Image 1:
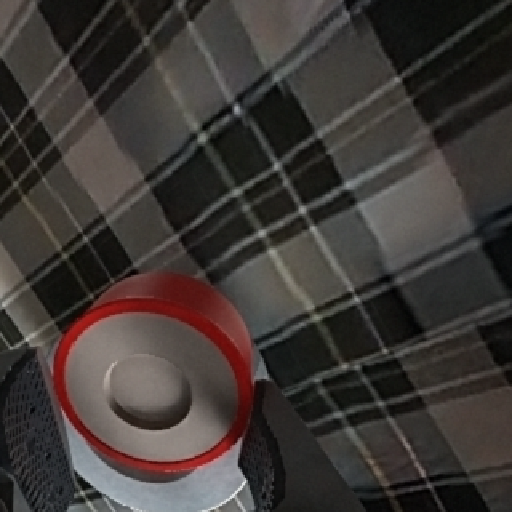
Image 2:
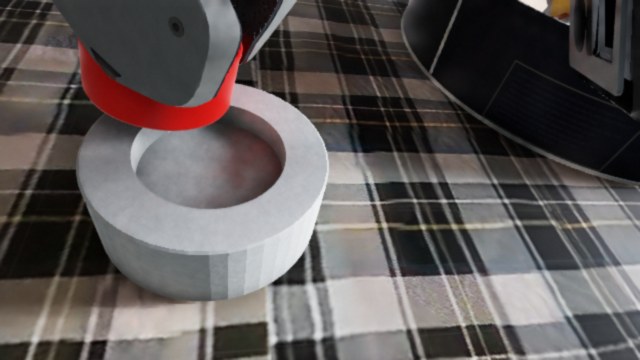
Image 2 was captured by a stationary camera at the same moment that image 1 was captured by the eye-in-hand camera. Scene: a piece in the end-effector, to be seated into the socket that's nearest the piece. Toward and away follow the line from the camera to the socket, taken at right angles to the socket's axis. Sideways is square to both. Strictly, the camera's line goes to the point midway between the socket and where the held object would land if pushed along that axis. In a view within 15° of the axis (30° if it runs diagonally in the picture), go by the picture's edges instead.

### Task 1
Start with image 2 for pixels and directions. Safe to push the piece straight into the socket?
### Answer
Not yet. Swing the piece's tail end 9 degrees left and 3 degrees toward the camera, pivoting on its leading end. Shift the piece 15.7 mm right and 29.6 mm toward the camera. Then slide it straight in.
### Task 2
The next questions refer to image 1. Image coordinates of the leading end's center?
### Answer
(163, 352)
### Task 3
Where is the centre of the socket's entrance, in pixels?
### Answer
(136, 423)
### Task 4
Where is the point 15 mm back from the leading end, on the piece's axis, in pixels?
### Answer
(153, 377)
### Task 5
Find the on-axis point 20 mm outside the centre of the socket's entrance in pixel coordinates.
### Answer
(112, 455)
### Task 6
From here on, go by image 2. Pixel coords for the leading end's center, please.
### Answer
(161, 89)
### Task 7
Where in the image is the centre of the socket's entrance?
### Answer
(212, 149)
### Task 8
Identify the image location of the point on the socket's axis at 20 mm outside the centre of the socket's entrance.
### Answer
(210, 104)
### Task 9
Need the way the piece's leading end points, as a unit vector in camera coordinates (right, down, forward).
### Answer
[-0.31, 0.70, 0.64]
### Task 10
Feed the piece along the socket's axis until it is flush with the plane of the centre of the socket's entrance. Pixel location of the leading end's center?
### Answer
(162, 99)
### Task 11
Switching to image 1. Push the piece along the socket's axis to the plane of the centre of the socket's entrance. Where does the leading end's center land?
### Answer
(168, 347)
